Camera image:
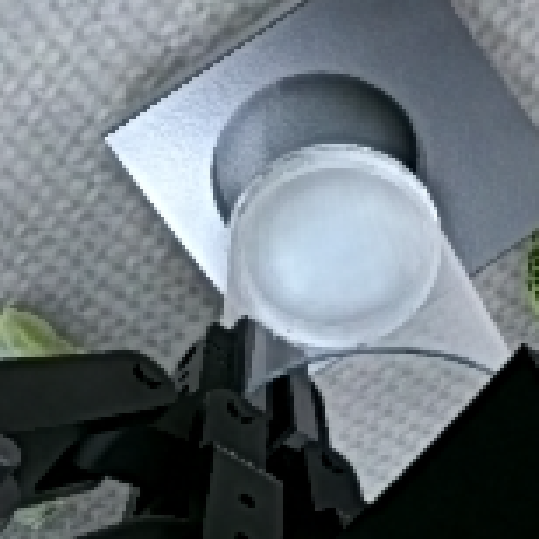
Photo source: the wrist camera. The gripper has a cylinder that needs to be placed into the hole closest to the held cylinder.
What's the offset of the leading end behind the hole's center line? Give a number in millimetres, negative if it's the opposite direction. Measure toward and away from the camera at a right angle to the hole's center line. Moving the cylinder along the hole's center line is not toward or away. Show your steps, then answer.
Leading end at (334, 243), hole at (320, 178)
Gap along the axis ≈ 8.4 mm
Pushed straight in, it lands at (332, 235)
Its miss has a component of 58.5 px away from the viewer
Scale that way ≈ 2.53 px/mm
Offset = 58.5 / 2.53 = 23.1 mm
So: 23.1

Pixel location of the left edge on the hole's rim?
(213, 194)

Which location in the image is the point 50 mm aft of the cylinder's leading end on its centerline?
(345, 305)

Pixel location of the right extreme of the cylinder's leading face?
(439, 224)

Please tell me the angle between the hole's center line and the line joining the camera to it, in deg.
18 deg

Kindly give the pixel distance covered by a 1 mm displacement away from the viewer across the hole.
2.6

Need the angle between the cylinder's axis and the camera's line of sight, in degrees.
23 deg
